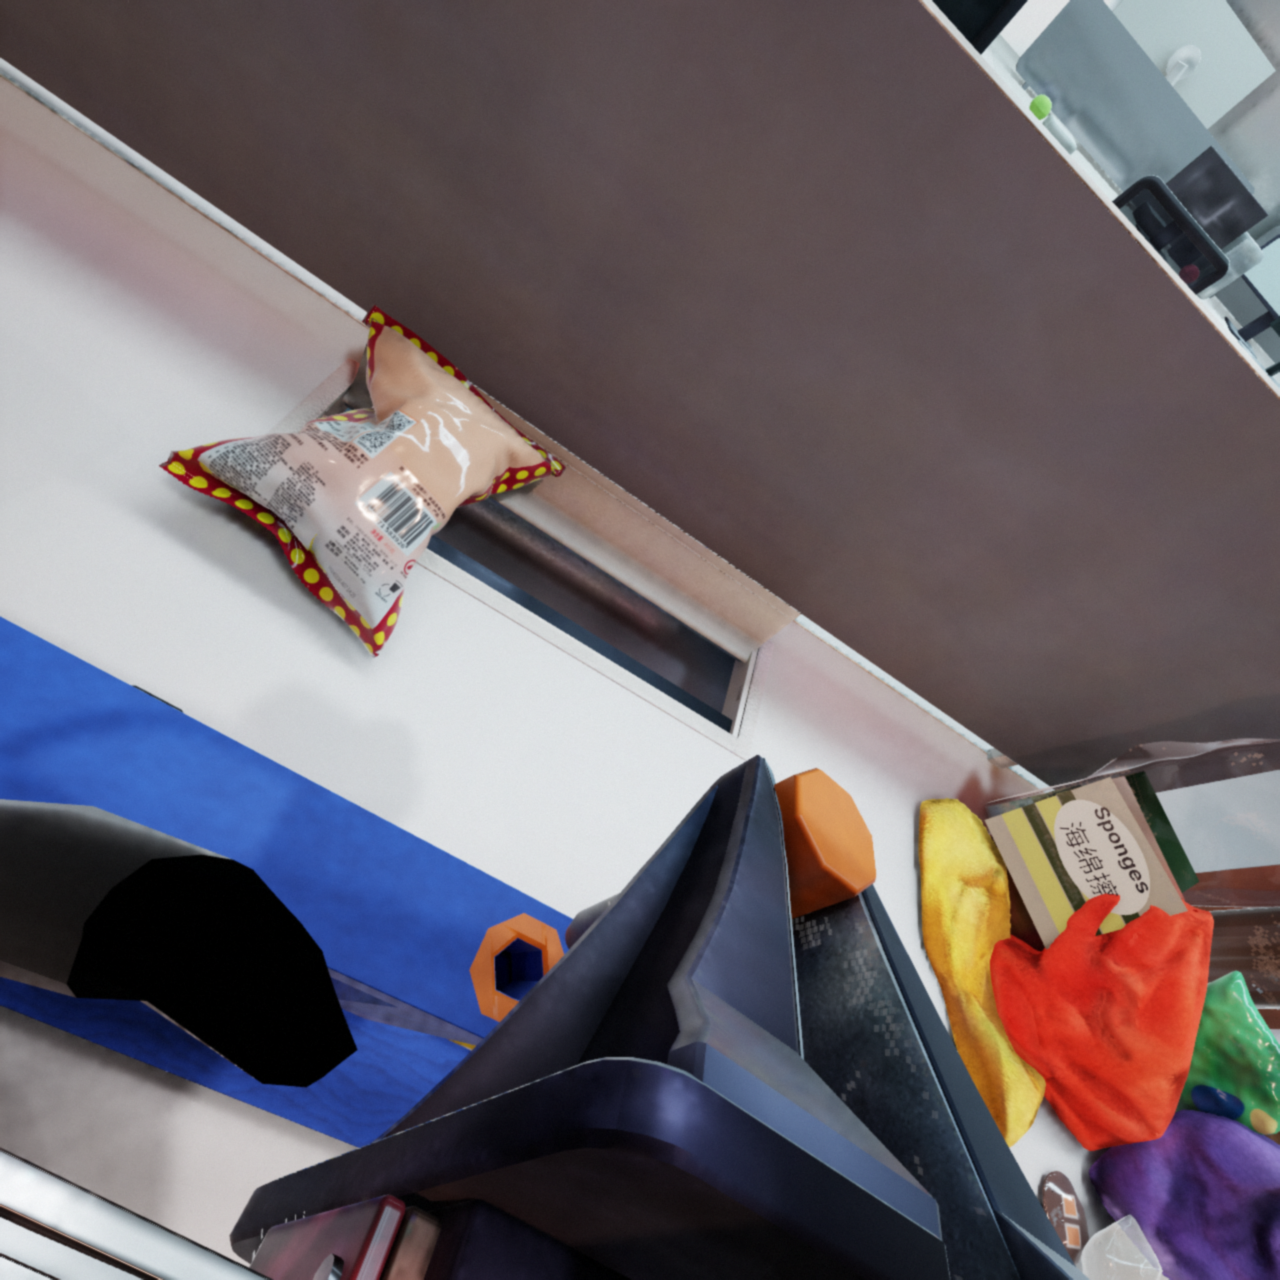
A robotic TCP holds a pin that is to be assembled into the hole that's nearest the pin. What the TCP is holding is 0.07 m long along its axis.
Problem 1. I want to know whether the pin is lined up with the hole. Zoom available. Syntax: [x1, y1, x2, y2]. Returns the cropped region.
[440, 820, 650, 1030]
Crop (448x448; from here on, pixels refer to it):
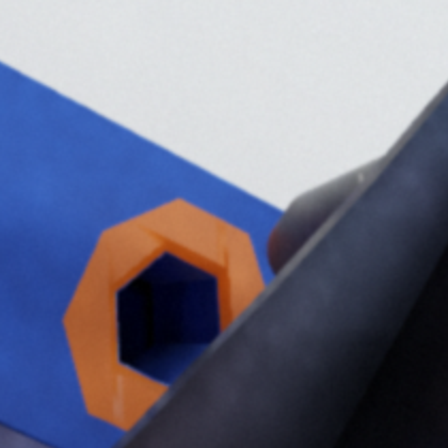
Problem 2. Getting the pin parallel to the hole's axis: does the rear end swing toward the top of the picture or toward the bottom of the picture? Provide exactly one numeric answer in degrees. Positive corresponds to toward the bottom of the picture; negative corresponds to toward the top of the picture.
10
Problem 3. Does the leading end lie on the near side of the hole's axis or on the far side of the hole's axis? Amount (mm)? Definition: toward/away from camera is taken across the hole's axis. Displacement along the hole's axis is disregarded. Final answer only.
far side, 7.6 mm
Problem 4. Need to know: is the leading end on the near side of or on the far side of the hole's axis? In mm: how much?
far side, 7.6 mm
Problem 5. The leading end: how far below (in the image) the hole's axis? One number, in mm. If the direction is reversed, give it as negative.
-5.2
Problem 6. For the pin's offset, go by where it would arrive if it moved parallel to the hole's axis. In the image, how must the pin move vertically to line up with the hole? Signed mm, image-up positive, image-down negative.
-5.2 mm
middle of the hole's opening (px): (172, 318)
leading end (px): (291, 254)
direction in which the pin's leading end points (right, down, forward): [-0.66, 0.51, 0.55]
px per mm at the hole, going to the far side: 8.9
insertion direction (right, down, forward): [-0.50, 0.40, 0.77]
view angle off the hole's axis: 21°
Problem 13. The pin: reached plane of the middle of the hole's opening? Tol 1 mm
no
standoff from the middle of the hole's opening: 13.9 mm
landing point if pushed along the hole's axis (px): (237, 260)
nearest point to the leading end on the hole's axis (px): (223, 316)
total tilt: 17°
